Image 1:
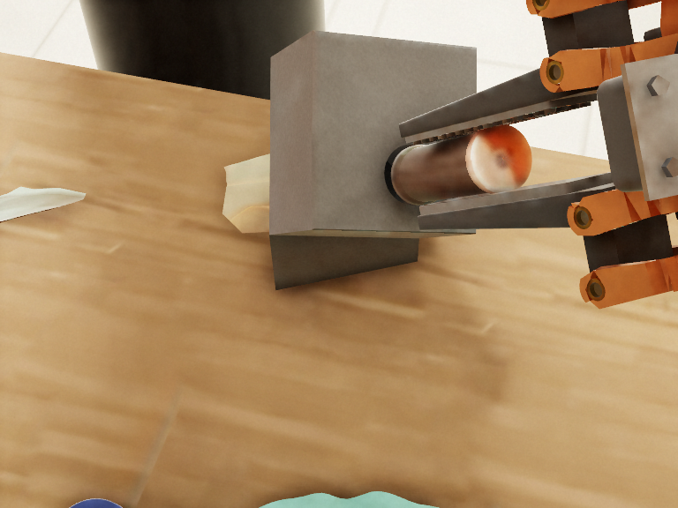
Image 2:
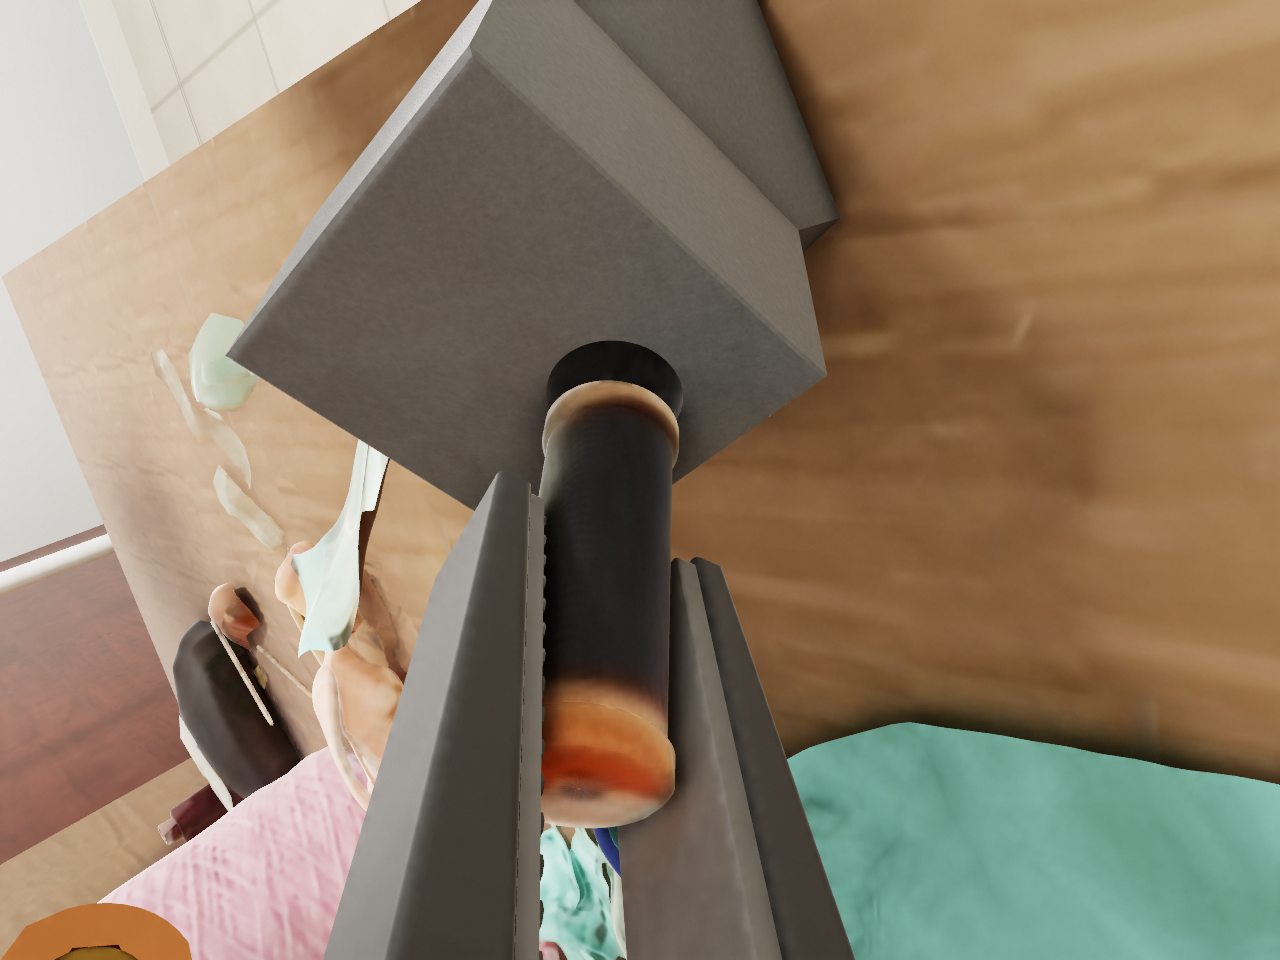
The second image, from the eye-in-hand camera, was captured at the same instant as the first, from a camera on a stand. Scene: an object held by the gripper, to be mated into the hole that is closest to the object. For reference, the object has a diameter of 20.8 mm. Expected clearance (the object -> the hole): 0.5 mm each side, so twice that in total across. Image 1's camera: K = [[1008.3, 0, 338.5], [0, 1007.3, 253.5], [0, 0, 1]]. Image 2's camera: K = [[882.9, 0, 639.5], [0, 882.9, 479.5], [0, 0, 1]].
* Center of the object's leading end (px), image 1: [417, 175]
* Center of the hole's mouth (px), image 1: [412, 174]
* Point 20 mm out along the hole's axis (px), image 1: [438, 169]
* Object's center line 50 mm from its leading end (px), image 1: [488, 161]
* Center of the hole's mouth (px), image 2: [614, 397]
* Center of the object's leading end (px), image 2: [611, 431]
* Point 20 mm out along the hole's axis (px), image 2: [607, 484]
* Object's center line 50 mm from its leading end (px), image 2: [585, 718]
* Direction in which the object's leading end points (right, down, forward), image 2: [0.04, -0.70, 0.71]
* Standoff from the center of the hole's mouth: 6.5 mm
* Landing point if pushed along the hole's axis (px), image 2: [614, 404]
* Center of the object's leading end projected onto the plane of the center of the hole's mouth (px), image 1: [409, 177]
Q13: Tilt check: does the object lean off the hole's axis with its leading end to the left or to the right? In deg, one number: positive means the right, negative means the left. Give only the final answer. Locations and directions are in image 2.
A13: 0
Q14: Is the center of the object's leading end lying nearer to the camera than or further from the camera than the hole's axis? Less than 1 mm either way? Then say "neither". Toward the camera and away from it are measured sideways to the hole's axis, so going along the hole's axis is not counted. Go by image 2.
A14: Further
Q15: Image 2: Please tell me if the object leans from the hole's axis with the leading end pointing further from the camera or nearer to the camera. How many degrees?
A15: Nearer, 1°
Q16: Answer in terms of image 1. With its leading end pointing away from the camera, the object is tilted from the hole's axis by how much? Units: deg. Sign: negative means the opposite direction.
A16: 1
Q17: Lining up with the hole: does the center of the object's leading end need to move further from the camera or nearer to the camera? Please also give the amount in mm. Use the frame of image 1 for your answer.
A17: Further, 1.4 mm
